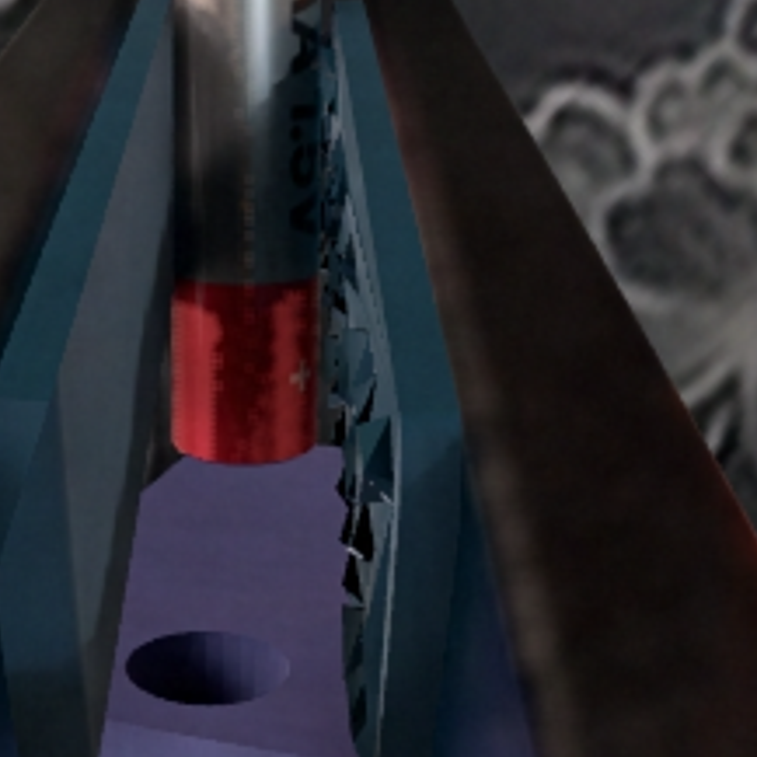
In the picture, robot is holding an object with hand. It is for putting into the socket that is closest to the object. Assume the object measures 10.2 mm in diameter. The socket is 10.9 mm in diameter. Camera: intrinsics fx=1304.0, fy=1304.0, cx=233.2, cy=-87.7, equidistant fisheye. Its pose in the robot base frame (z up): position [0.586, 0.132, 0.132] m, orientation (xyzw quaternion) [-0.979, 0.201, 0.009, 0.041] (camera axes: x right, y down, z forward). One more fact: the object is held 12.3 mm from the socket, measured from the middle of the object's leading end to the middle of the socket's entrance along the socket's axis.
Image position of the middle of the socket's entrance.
(206, 666)

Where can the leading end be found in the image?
(245, 458)

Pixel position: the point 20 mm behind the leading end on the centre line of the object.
(245, 184)

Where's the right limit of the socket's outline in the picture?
(289, 667)

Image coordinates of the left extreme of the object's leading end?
(172, 458)

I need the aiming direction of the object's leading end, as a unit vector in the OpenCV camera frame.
[0.00, 1.00, -0.07]

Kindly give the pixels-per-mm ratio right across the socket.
15.0

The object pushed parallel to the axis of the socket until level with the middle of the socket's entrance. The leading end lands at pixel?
(242, 610)

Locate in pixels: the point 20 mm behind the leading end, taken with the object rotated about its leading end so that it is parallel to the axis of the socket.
(248, 183)

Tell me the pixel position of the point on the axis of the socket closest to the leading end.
(208, 503)

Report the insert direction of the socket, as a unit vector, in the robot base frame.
[-0.40, -0.92, 0.00]

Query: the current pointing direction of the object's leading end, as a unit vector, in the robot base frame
[-0.39, -0.92, -0.01]

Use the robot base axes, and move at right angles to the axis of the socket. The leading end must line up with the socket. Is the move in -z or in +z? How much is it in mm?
9 mm +z

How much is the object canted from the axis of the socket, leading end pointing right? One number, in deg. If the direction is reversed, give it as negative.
1

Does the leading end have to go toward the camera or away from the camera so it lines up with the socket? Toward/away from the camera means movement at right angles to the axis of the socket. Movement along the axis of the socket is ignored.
Toward

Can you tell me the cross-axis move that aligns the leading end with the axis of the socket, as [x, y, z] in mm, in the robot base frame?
[-1.9, 0.9, 9.1]
